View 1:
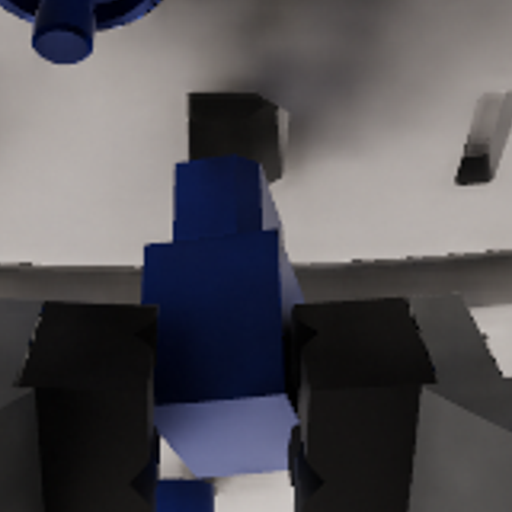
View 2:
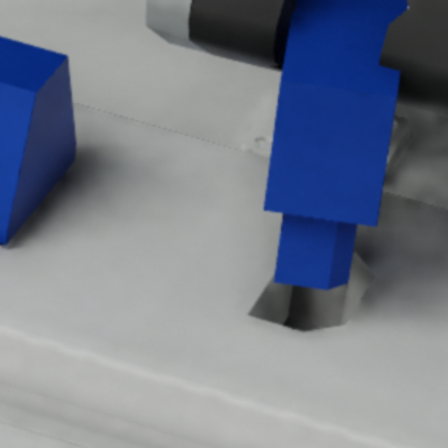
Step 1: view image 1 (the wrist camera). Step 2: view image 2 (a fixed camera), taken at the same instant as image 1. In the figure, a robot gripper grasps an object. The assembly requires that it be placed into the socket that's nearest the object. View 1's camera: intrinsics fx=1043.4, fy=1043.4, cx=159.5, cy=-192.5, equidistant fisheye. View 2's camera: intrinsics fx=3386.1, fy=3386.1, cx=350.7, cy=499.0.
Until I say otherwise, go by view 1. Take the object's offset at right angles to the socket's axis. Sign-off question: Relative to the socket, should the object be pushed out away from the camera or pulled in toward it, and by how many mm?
In toward the camera, 1.5 mm
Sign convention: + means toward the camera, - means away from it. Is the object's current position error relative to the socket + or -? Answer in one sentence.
The error is -.
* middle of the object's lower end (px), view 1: (233, 201)
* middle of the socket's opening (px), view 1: (233, 147)
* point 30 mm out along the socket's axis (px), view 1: (241, 413)
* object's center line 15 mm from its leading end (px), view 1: (235, 332)
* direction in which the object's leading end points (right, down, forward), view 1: [0.03, -0.59, 0.81]
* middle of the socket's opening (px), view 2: (314, 284)
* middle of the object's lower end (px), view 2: (316, 246)
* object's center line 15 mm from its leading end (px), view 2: (333, 130)
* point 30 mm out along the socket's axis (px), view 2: (353, 48)
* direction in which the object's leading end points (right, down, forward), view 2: [-0.13, 0.79, 0.60]
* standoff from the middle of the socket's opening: 5.8 mm
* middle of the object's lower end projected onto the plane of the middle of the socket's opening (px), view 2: (309, 290)
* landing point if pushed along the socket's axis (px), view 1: (231, 156)
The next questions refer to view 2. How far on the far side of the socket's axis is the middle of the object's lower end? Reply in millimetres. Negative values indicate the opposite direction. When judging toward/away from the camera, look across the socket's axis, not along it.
-1.5
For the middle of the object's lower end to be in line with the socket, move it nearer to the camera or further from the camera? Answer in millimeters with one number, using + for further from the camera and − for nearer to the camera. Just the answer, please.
+1.5
